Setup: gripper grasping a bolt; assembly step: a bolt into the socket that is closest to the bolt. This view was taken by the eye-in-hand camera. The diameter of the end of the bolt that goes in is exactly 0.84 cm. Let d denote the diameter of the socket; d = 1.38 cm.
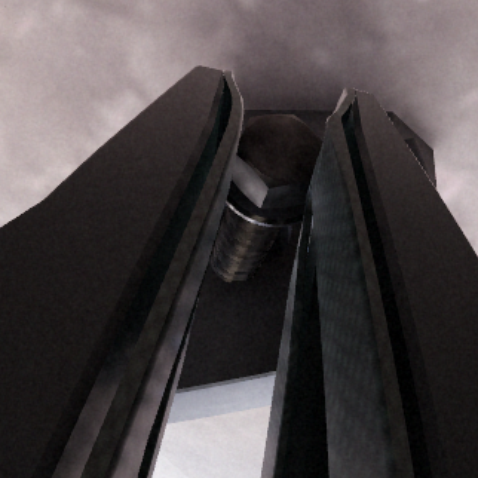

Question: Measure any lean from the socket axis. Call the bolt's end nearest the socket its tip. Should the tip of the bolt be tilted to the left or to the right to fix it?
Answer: The tip should be tilted to the right.

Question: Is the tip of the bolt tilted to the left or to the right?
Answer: The tip is tilted to the left.

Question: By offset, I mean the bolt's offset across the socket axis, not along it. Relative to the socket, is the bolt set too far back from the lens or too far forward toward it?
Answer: Too far forward toward the lens, 6 mm.

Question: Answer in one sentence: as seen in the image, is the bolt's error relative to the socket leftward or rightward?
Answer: Its error is leftward.

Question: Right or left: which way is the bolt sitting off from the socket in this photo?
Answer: left

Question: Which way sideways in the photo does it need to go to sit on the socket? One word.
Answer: right

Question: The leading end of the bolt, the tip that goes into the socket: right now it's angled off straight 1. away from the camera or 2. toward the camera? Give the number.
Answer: 1
